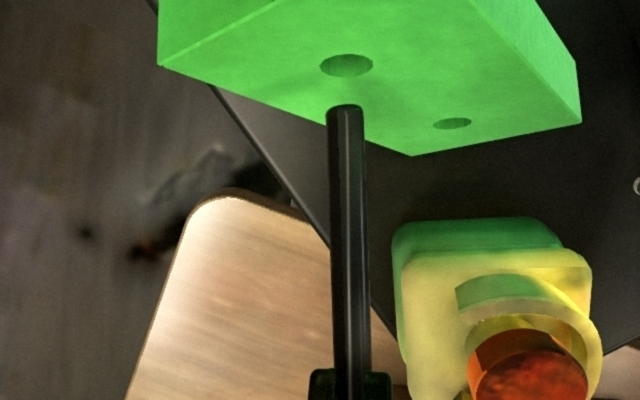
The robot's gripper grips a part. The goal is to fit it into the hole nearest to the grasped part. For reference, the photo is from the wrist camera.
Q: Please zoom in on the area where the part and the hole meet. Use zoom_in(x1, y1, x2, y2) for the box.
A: zoom_in(290, 10, 510, 230)
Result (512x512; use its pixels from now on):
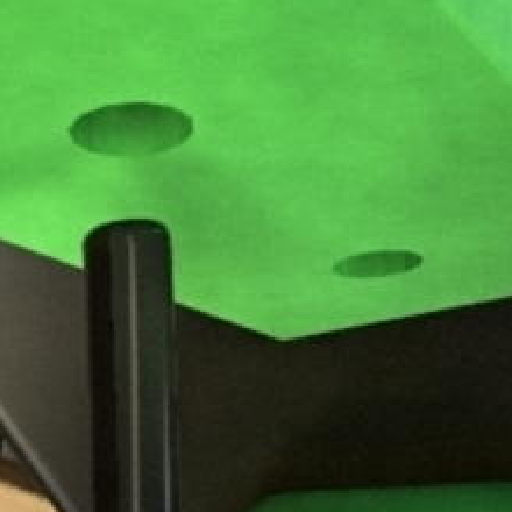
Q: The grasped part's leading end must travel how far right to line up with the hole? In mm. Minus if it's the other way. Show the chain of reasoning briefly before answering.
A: Leading end at (127, 223), hole at (131, 131)
Gap along the axis ≈ 9.2 mm
Pushed straight in, it lands at (124, 142)
Its miss has a component of 7.4 px left
Scale that way ≈ 9.24 px/mm
Offset = 7.4 / 9.24 = 0.8 mm
Answer: +0.8
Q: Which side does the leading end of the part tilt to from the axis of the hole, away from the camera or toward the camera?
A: Toward
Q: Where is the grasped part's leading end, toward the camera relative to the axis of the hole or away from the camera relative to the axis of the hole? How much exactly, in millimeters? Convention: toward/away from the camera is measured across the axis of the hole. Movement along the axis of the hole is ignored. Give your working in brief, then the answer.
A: Leading end at (127, 223), hole at (131, 131)
Gap along the axis ≈ 9.2 mm
Pushed straight in, it lands at (124, 142)
Its miss has a component of 11.5 px away from the camera
Scale that way ≈ 3.93 px/mm
Offset = 11.5 / 3.93 = 2.9 mm
Answer: Away, 2.9 mm
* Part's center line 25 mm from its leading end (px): (135, 453)
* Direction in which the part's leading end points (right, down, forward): [-0.04, -1.00, -0.01]
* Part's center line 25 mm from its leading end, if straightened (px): (135, 450)
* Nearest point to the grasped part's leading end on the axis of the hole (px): (134, 213)
